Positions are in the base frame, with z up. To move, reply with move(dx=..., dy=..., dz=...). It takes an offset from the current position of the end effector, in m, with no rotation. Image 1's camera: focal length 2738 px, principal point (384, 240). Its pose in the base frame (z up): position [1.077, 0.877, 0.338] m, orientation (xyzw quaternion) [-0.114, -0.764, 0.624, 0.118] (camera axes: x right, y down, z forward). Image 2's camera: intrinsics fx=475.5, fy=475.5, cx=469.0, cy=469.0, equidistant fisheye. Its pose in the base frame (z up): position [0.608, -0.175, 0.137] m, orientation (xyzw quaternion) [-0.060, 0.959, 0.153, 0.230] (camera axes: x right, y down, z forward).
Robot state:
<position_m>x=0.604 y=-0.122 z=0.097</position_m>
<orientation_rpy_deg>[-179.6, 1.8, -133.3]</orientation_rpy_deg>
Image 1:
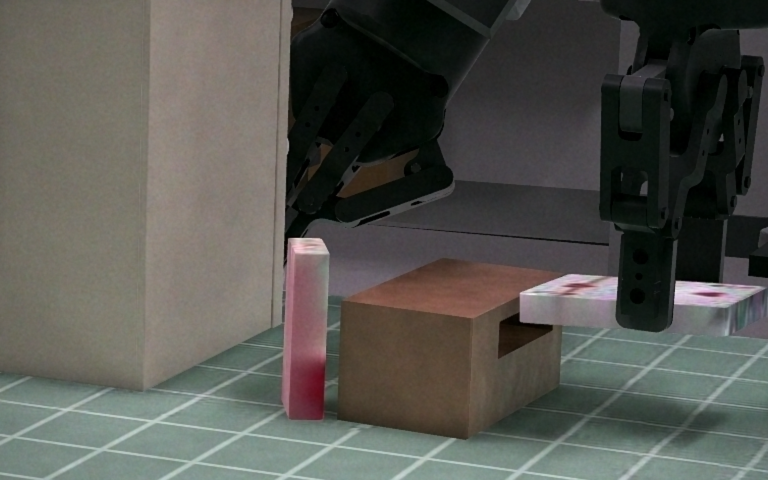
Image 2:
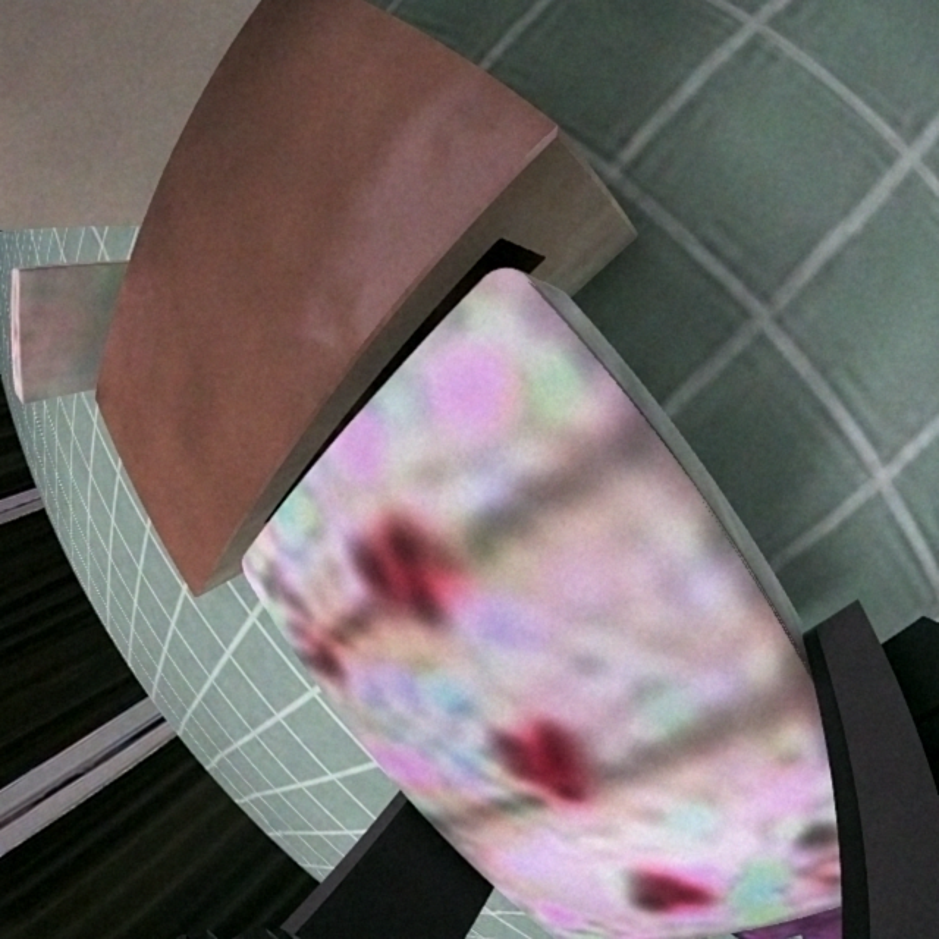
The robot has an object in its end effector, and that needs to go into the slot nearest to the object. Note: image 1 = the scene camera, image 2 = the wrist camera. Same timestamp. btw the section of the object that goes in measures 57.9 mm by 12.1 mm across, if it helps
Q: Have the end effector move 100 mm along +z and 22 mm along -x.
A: move(dx=-0.022, dy=0.000, dz=0.100)
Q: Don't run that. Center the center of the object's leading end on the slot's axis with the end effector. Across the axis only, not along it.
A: move(dx=0.002, dy=0.002, dz=-0.013)
